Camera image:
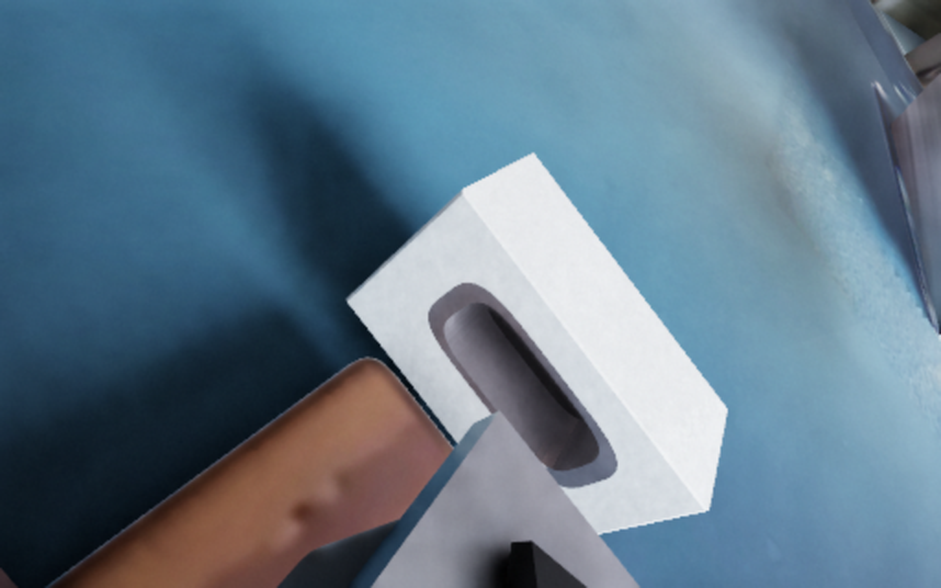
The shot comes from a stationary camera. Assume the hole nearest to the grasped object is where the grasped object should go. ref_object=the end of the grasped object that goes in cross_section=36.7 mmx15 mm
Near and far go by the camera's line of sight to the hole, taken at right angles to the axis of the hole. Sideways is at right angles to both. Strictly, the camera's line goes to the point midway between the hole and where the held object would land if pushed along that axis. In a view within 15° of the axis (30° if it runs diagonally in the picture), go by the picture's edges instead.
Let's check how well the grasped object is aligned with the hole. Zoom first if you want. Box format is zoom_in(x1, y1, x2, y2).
zoom_in(170, 98, 660, 588)
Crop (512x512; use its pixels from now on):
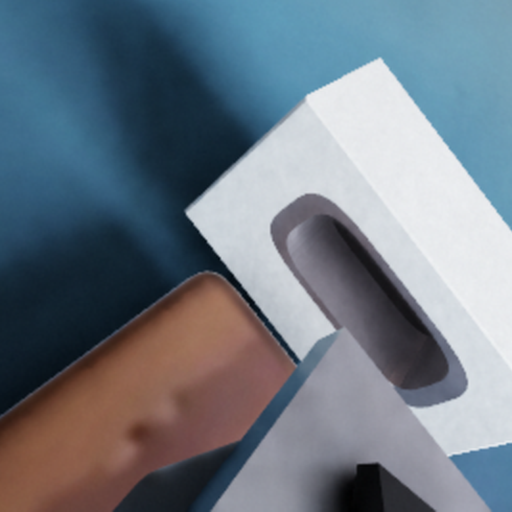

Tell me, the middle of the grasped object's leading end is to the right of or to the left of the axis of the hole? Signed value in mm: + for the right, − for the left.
-12.1

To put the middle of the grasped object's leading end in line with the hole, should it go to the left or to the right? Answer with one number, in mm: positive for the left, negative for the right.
-12.1

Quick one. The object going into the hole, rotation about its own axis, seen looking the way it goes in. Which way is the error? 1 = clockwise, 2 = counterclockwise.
1

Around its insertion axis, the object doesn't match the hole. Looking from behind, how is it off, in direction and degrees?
Clockwise by 2°

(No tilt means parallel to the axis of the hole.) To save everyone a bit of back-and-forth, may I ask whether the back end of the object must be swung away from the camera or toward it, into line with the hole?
Toward

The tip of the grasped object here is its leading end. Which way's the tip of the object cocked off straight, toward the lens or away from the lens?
Toward

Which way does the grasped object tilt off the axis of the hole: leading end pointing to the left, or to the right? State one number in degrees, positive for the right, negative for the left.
2

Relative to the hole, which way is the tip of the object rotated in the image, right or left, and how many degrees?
Right, 2 degrees

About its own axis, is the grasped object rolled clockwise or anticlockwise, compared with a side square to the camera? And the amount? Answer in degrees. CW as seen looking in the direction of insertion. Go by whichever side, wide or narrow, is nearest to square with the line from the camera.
clockwise, 12°

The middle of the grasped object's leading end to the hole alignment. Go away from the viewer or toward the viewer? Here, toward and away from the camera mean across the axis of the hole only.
toward
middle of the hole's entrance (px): (365, 305)
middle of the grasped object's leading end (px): (259, 331)
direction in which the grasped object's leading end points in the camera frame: [0.59, -0.51, 0.62]
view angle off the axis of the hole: 43°
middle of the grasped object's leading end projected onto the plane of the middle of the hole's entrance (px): (267, 322)
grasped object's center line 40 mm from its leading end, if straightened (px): (109, 487)
